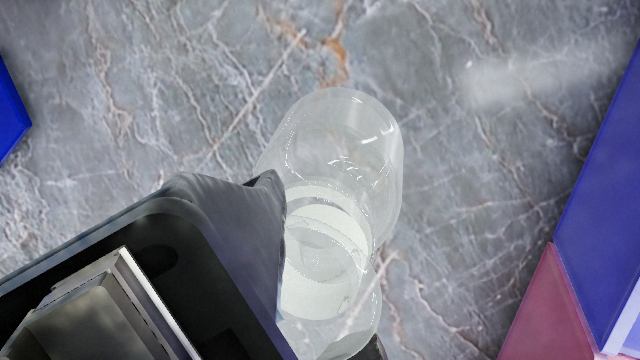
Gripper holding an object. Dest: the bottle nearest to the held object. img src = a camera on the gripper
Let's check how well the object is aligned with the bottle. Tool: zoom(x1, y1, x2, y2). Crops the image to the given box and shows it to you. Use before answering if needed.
zoom(250, 90, 490, 330)
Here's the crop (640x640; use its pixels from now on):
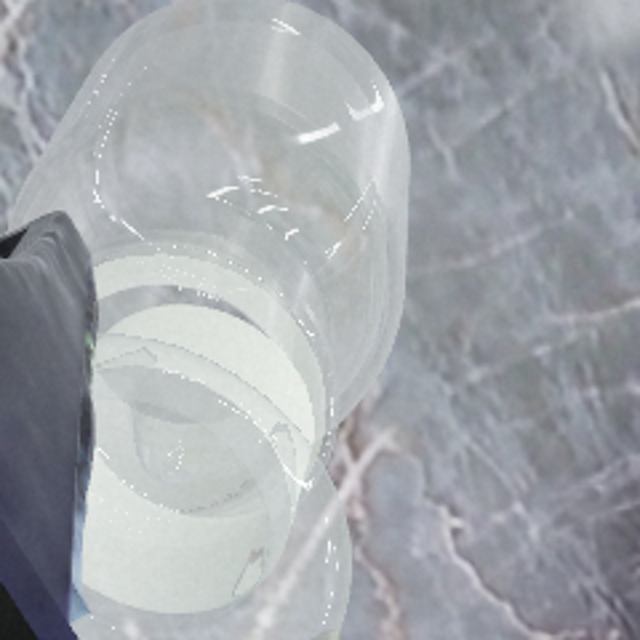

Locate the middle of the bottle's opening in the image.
(164, 404)

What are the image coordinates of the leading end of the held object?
(195, 414)

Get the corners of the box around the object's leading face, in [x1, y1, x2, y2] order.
[79, 303, 314, 519]

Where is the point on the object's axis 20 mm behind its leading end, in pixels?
(131, 530)

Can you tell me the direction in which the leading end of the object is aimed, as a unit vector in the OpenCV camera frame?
[0.27, -0.41, 0.87]

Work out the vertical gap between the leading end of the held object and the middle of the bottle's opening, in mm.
11.2 mm

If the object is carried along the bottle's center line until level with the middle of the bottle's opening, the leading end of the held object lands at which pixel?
(208, 364)

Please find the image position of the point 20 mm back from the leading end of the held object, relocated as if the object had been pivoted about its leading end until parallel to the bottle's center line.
(168, 518)

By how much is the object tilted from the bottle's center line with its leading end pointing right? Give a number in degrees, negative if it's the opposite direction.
8

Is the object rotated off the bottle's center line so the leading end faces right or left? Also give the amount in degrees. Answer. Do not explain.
Right, 8 degrees

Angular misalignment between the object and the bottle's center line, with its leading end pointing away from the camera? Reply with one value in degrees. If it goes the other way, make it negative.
-6

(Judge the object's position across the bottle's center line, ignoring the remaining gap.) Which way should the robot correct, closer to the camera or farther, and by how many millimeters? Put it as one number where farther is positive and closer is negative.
+5.4 mm

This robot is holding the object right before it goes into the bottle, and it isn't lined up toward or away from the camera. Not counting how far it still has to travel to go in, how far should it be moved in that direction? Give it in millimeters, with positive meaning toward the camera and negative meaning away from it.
-5.4 mm

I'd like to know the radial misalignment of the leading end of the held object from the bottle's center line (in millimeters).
6.3 mm
